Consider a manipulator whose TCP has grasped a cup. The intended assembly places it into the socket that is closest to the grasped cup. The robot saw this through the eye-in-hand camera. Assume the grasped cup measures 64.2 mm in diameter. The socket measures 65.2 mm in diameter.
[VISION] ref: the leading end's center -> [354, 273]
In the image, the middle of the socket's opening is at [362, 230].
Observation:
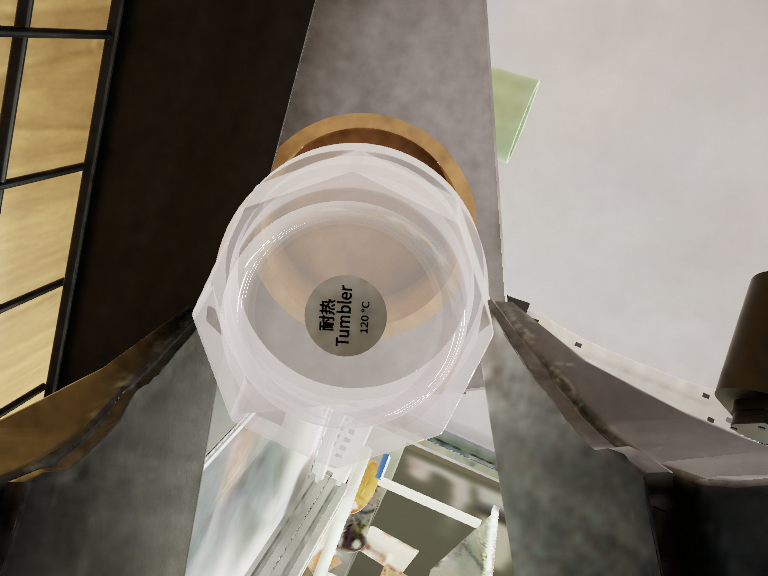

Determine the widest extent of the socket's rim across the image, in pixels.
202
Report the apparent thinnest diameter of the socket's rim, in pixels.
198
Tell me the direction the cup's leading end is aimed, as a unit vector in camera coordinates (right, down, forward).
[-0.01, -0.13, 0.99]
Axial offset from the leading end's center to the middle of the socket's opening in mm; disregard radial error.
Unclear when looking along the axis: probably 39 to 66 mm. A side view would settle it.
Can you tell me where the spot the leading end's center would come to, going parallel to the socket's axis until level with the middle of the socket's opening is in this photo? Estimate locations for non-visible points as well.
[359, 231]
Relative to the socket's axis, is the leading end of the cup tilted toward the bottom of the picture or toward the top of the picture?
Down
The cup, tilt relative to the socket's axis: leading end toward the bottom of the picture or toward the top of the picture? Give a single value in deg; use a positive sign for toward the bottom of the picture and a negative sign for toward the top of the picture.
7
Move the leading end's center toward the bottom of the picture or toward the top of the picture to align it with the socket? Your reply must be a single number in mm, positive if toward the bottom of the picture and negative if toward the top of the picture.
-0.5
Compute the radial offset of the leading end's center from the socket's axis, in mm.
0.9
